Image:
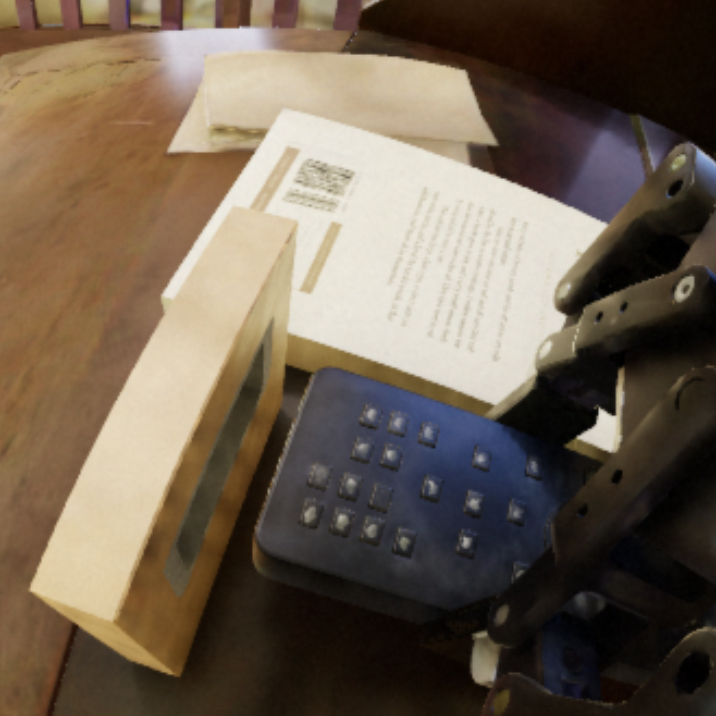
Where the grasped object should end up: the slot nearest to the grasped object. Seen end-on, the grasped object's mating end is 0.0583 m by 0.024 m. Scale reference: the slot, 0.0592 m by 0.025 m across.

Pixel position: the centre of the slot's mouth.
(224, 455)
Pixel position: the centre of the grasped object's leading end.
(281, 465)
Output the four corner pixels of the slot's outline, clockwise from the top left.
(264, 337), (262, 389), (188, 575), (175, 543)
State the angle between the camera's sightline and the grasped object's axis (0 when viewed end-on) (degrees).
85 degrees
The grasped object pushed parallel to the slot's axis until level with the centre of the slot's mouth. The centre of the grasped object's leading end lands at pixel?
(234, 450)
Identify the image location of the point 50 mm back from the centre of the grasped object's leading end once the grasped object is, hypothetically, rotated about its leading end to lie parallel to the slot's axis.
(456, 521)
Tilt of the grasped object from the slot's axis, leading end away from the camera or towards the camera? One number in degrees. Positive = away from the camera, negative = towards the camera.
-1
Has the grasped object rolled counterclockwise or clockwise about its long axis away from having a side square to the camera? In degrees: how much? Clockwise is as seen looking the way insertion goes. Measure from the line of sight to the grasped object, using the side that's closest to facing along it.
Clockwise, 26 degrees
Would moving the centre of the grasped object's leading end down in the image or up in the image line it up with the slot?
Down
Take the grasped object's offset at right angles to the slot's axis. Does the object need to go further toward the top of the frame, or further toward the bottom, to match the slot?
Further toward the bottom
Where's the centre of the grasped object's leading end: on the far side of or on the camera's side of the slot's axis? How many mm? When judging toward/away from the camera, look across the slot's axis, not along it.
Hard to tell from this view: probably between 9.0 mm to the far side and 21.0 mm to the far side. I'd look again from closer, or from another side.
